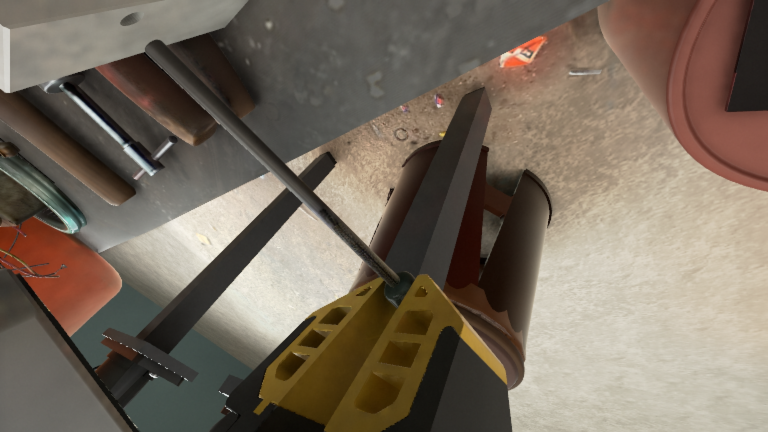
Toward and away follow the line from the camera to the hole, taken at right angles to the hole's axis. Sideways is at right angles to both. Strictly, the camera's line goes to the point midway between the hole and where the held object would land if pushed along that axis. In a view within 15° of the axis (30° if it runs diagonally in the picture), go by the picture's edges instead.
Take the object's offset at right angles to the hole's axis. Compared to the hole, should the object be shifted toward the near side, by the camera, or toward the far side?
Toward the far side, 4.0 mm.
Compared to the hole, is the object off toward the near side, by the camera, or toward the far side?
Toward the near side, 4.0 mm.
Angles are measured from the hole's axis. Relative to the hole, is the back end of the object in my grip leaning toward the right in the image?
Yes
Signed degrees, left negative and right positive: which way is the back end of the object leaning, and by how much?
+6°
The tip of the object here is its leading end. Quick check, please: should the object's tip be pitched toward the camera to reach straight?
Yes
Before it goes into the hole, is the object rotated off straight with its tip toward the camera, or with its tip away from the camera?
It's rotated with its tip away from the camera.
